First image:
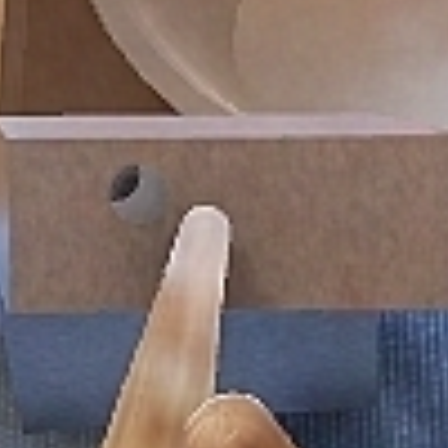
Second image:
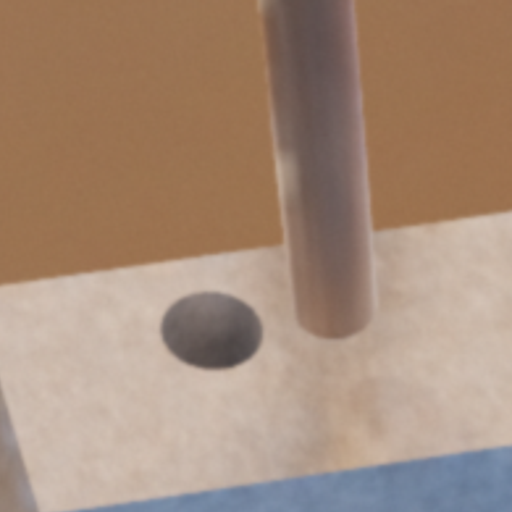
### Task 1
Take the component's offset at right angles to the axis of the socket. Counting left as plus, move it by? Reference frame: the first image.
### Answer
7 mm
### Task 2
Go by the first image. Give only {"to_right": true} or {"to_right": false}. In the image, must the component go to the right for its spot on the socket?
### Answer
{"to_right": false}
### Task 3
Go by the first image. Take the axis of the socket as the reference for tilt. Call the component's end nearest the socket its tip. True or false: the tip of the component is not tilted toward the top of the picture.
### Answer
False
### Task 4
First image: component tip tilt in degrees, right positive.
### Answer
9
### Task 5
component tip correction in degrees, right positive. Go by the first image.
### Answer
-9
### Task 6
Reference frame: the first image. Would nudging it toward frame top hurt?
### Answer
No
